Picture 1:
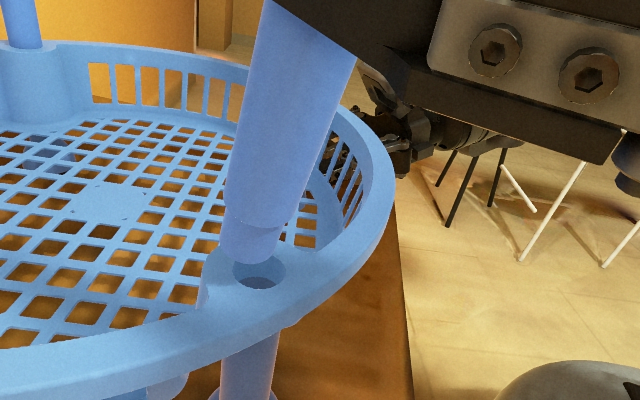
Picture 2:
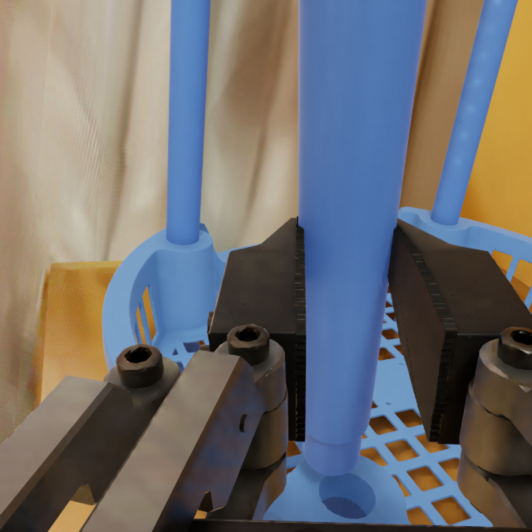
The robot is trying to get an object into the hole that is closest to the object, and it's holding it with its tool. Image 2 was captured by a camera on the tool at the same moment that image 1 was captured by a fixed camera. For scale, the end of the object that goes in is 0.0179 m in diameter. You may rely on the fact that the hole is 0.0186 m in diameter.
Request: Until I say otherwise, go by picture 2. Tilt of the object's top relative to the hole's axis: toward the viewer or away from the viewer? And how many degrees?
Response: Toward, 14°
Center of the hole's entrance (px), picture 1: (259, 269)
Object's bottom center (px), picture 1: (247, 242)
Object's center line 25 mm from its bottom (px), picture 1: (264, 187)
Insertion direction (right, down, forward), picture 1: [-0.17, 0.84, 0.52]
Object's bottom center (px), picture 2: (331, 451)
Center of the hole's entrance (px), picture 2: (347, 494)
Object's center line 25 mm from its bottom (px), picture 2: (334, 403)
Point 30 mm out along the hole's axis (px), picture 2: (363, 424)
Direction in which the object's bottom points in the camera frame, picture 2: [0.04, 0.78, 0.63]
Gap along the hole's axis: 16.6 mm
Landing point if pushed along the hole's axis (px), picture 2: (323, 489)
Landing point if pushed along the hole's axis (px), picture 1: (243, 281)
